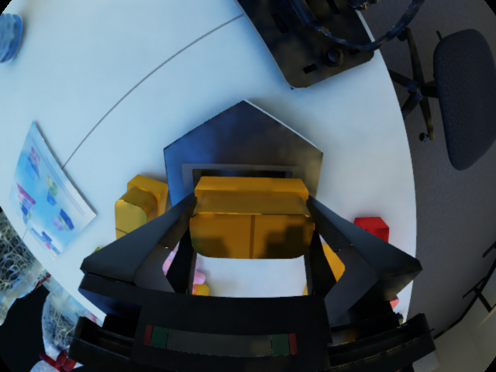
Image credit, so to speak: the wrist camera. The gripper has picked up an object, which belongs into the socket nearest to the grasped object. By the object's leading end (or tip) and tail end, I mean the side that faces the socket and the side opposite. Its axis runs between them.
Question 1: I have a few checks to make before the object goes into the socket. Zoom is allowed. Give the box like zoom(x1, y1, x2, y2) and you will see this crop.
zoom(140, 90, 370, 320)
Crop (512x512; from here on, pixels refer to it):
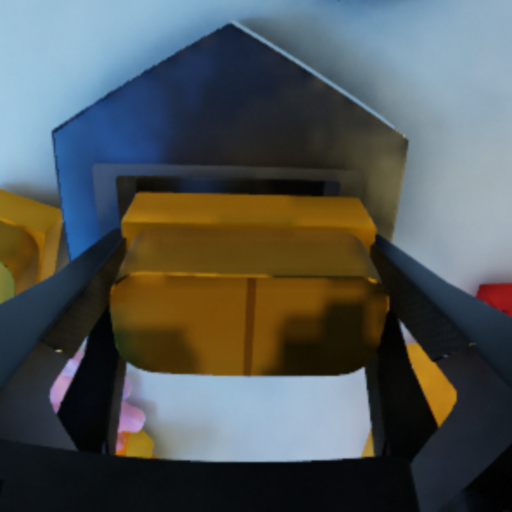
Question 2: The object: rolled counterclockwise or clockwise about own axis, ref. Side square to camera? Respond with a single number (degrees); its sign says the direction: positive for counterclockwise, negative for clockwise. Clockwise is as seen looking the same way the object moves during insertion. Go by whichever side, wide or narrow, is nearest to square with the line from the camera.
-3
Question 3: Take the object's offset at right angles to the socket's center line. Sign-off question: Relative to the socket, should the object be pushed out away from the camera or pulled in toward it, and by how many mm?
In toward the camera, 3 mm
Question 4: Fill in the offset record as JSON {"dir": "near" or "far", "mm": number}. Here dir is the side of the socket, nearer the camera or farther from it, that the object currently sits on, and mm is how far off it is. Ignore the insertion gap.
{"dir": "far", "mm": 3}
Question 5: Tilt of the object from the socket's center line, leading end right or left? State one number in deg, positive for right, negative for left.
-1
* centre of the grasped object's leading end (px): (246, 243)
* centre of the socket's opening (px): (226, 229)
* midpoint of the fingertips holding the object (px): (247, 251)
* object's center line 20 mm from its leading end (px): (248, 281)
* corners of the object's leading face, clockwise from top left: (135, 191), (360, 197), (346, 289), (143, 285)
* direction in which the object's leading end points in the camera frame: [0.00, -0.42, 0.91]
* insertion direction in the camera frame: [0.01, -0.42, 0.91]
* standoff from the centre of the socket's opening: 3 mm
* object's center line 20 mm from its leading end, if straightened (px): (246, 282)
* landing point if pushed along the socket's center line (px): (246, 238)
